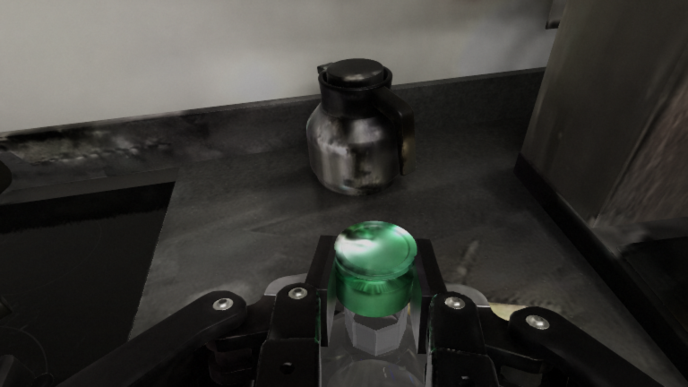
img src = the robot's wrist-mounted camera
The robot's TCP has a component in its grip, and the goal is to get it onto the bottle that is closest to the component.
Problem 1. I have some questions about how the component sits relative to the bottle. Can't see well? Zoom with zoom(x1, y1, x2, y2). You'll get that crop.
zoom(280, 200, 450, 370)
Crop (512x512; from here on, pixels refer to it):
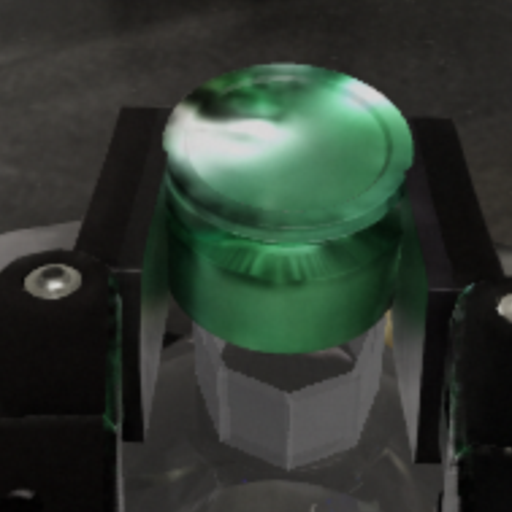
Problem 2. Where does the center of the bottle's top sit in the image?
(288, 315)
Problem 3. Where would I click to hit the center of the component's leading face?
(281, 257)
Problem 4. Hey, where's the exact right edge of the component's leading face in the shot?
(404, 262)
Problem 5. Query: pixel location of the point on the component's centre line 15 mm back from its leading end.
(284, 168)
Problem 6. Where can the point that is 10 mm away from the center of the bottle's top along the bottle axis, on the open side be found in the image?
(289, 268)
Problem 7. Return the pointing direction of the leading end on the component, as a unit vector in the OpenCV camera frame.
[0.02, 0.84, 0.54]
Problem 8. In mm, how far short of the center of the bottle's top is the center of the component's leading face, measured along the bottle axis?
9.6 mm
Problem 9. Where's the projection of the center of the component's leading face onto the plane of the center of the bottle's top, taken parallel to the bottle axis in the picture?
(281, 301)
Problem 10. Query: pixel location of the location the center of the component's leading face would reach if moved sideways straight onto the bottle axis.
(289, 270)
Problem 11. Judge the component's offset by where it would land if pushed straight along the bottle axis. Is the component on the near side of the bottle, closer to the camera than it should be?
No
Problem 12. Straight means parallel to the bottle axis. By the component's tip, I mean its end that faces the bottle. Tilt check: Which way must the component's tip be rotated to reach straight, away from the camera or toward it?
The tip must be rotated 6° away from the camera.
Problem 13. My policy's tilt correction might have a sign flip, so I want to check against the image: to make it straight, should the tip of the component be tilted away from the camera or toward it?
The tip should be tilted away from the camera.
